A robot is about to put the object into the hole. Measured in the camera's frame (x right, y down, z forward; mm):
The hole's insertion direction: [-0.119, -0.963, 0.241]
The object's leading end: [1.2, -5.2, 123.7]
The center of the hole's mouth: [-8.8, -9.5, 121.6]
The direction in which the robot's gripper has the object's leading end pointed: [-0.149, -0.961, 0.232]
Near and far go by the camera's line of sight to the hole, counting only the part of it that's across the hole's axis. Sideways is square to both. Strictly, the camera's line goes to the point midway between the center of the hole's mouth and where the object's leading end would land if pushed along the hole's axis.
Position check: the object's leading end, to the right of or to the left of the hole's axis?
Right
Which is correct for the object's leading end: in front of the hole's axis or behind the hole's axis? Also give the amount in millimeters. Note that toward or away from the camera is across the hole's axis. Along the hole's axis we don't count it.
Behind, 3 mm
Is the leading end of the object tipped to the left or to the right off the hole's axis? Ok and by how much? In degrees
Left, 2°
